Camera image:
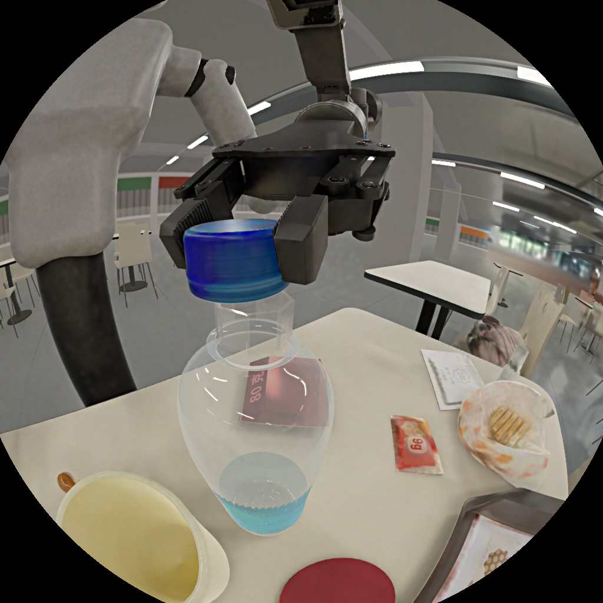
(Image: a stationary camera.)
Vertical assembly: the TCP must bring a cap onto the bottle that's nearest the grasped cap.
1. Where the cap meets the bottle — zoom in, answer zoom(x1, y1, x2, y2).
zoom(140, 180, 330, 370)
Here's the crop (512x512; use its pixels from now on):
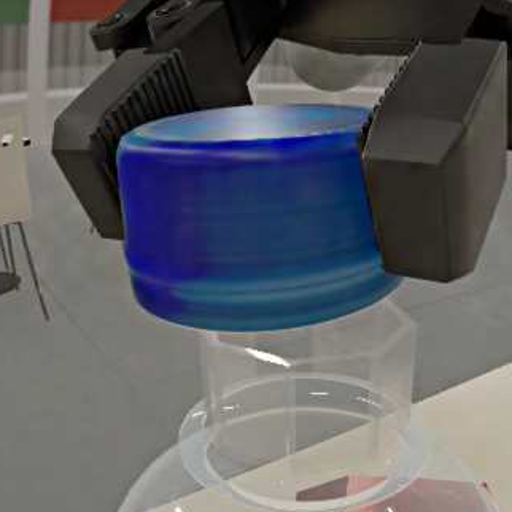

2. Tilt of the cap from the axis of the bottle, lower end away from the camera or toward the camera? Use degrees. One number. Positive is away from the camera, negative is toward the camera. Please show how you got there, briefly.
If it were straight, the cap would be seen about 73° from end-on
It's seen about 69° from end-on
Its upper end leans 73 - 69 = 4° toward the camera, so its lower end points away from the camera
=> 4

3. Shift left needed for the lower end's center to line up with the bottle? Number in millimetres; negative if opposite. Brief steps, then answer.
Lower end at [269, 270], bottle at [305, 317]
Gap along the axis ≈ 5.9 mm
Pushed straight on, it lands at [269, 318]
Its miss has a component of 35.3 px left
Scale that way ≈ 8.51 px/mm
Offset = 35.3 / 8.51 = 4.1 mm
=> -4.1

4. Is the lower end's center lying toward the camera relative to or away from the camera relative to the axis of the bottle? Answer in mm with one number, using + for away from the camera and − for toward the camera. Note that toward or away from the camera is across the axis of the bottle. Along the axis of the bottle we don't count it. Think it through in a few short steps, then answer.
Lower end at [269, 270], bottle at [305, 317]
Gap along the axis ≈ 5.9 mm
Pushed straight on, it lands at [269, 318]
Its miss has a component of 0.9 px toward the camera
Scale that way ≈ 3.11 px/mm
Offset = 0.9 / 3.11 = 0.3 mm
=> -0.3

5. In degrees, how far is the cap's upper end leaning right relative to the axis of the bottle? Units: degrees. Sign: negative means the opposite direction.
-4

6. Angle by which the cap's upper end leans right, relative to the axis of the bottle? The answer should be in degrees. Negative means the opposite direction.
-4
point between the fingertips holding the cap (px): [220, 209]
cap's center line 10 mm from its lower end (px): [263, 184]
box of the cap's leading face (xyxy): [132, 227, 407, 335]
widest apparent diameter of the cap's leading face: 276 px
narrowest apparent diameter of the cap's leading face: 105 px
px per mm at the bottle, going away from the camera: 3.1
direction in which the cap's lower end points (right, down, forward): [-0.04, 0.89, 0.46]
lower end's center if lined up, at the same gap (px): [305, 269]
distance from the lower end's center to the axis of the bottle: 4.2 mm
